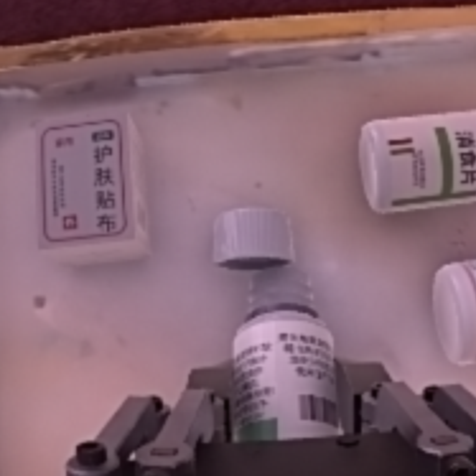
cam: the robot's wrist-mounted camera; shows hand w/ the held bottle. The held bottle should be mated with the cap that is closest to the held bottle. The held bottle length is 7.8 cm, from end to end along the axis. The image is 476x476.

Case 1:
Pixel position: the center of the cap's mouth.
[253, 263]
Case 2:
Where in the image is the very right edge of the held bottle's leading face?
[310, 281]
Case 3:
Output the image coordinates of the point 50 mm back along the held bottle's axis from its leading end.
[286, 414]
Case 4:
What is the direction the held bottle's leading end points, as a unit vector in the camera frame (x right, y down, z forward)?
[-0.03, -0.79, 0.61]
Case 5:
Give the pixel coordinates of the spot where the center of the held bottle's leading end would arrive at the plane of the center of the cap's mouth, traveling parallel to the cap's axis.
[279, 265]
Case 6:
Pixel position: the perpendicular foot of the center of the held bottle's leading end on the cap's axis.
[254, 281]
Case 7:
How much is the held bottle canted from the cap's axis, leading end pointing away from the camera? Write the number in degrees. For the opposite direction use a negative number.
24
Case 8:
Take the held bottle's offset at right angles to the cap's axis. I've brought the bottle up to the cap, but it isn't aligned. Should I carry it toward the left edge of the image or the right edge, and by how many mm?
The left edge, 9.0 mm
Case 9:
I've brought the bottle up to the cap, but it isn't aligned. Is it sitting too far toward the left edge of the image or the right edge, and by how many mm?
The right edge, 9.0 mm
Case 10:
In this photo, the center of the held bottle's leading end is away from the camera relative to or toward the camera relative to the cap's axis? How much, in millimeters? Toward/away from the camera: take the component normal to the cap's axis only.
Unclear from this view: probably between 13.0 mm toward and 9.0 mm away. I'd look again from closer, or from another side.
